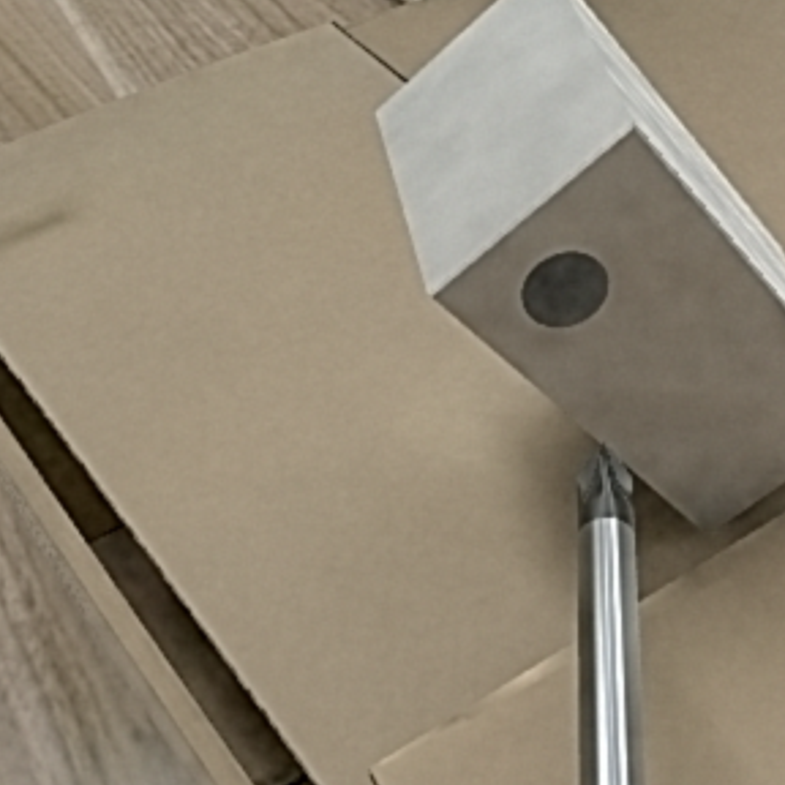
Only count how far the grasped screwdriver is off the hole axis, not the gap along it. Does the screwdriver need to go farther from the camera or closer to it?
Closer to the camera, by 6.8 mm.
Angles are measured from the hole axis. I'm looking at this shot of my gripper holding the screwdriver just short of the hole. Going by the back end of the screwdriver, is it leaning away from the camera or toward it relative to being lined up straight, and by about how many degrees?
Toward the camera, 4°
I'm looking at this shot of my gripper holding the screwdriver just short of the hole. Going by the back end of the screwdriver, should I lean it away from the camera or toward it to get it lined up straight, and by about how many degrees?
Away from the camera, 4°
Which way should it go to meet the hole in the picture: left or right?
Right
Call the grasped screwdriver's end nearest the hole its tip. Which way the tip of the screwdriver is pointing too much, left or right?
It points too much to the right.
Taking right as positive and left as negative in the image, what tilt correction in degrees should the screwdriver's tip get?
-13°
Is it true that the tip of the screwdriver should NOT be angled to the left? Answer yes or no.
no
